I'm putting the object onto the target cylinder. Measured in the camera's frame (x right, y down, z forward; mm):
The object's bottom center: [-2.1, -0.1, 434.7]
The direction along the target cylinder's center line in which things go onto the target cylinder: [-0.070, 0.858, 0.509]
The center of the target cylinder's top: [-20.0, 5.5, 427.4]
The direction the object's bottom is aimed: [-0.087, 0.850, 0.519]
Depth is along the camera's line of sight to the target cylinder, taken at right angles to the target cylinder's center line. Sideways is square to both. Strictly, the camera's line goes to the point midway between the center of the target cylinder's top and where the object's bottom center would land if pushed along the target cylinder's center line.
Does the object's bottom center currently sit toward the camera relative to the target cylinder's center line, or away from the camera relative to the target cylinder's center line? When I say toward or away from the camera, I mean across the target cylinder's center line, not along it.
away
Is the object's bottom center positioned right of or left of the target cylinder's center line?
right
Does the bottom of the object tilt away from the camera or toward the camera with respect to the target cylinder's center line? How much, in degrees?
away, 1°
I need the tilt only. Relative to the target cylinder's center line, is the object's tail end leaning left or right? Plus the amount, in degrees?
right, 1°
